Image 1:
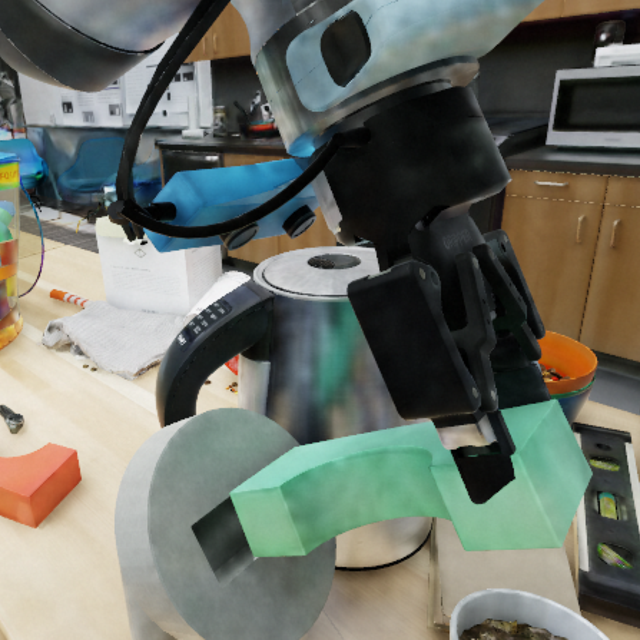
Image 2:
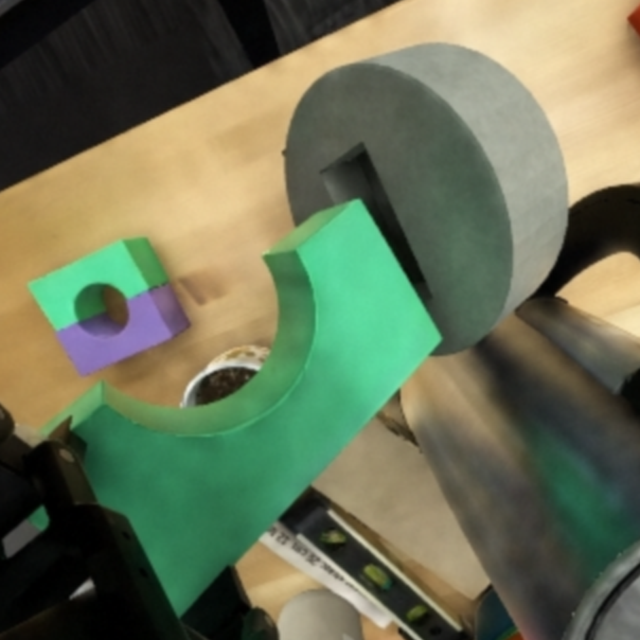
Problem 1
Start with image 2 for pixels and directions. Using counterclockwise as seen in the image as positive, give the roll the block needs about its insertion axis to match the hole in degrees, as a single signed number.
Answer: 5
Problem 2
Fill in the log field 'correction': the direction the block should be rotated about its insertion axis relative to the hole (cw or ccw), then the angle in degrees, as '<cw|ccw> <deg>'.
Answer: ccw 5
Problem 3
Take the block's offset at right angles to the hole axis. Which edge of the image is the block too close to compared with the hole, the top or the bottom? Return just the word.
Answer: bottom
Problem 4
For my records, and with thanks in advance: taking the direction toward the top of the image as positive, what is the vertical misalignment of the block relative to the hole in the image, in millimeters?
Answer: -18.0 mm
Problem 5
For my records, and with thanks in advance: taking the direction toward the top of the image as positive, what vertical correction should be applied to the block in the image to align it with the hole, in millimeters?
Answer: +18.0 mm
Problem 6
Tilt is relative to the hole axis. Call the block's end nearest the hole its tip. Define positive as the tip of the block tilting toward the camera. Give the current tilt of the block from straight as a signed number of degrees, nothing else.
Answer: 6
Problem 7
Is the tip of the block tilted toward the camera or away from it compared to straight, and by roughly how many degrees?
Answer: Toward the camera, 6°
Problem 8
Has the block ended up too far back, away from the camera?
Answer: No
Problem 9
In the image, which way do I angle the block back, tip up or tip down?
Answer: Tip down
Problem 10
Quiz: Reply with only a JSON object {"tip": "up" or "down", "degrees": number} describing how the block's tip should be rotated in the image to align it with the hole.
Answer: {"tip": "down", "degrees": 9}
